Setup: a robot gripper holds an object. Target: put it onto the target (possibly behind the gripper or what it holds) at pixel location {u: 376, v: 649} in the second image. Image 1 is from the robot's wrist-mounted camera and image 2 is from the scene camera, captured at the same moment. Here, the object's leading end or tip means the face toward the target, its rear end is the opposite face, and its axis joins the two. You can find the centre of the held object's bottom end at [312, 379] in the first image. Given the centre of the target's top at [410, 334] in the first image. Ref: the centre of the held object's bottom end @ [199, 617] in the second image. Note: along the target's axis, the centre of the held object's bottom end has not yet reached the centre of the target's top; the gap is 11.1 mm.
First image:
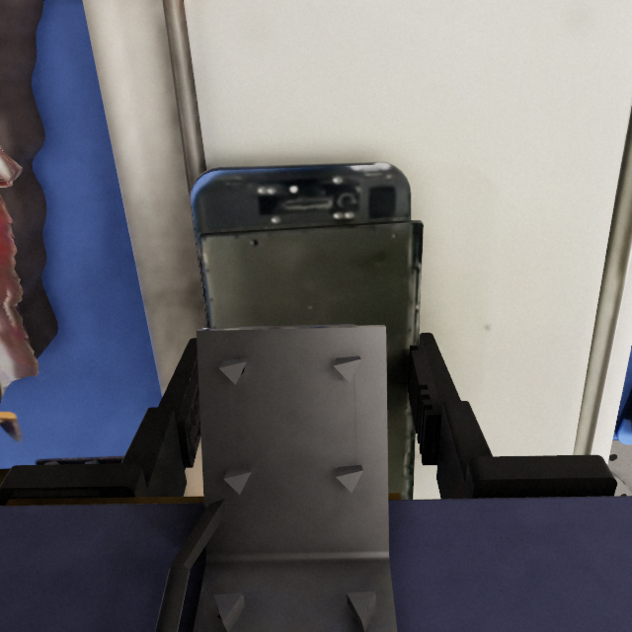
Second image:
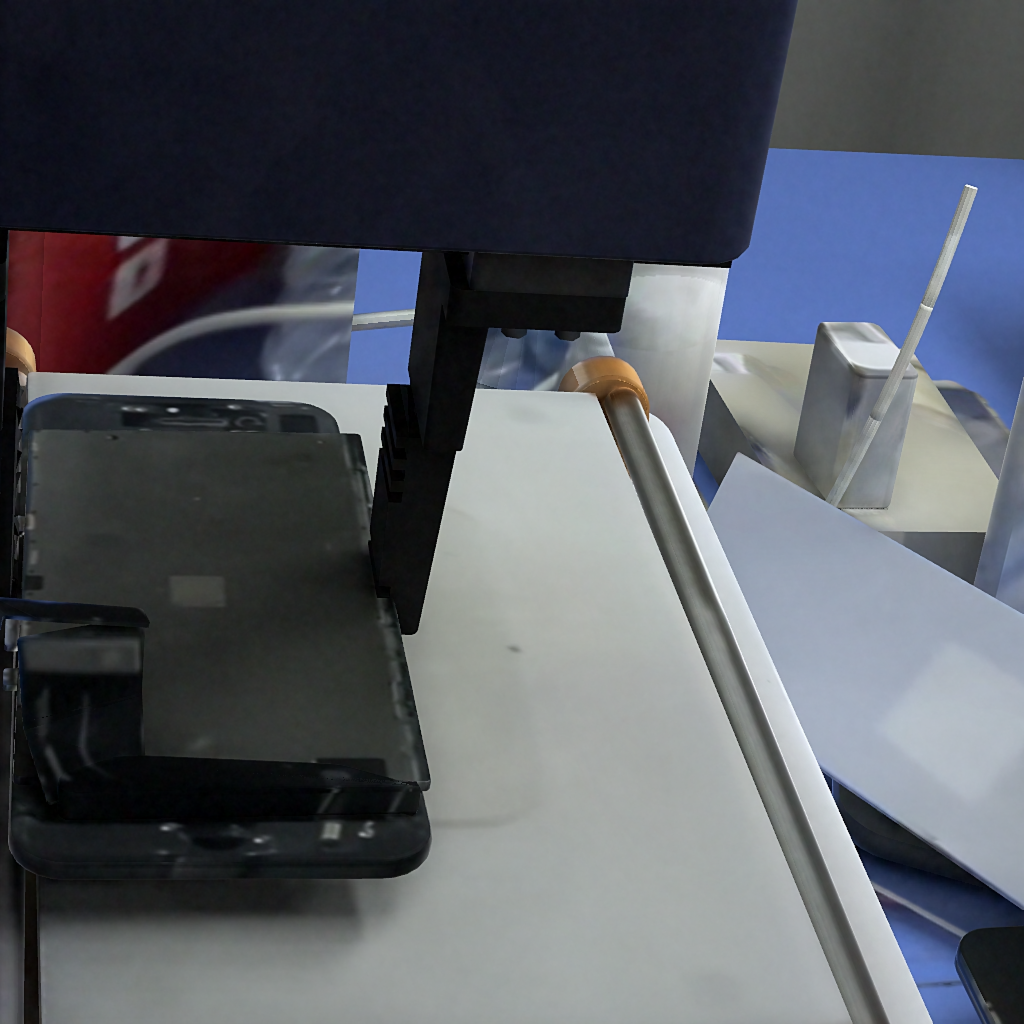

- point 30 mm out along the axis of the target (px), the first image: [424, 388]
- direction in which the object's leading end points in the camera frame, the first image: [0.01, -0.47, 0.88]
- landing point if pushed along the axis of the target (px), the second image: [195, 675]
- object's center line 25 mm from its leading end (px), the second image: [209, 482]
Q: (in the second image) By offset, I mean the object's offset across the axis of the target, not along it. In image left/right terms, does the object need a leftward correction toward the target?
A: No
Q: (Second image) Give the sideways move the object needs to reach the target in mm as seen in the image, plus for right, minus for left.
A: +29.0 mm
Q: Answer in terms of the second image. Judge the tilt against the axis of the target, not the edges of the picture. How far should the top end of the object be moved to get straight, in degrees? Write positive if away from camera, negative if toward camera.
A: +2°
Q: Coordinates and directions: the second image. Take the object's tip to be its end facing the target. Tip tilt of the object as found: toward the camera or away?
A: As found, the tip is tilted 2° away from the camera.
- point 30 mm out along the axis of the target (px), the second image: [393, 493]
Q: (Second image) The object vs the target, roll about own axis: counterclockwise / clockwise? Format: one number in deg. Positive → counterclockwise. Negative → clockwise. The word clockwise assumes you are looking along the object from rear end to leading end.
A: -1
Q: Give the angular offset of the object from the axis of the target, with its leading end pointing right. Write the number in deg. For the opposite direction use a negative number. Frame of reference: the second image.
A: 0
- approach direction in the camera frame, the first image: [0.01, -0.45, 0.89]
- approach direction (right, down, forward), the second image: [-0.12, 0.86, 0.49]
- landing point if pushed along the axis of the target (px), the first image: [313, 360]
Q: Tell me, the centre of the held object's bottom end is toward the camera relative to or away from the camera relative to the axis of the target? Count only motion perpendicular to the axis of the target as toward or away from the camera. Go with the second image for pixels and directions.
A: toward
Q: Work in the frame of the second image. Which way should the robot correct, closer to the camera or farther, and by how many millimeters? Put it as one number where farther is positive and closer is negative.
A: +12.2 mm
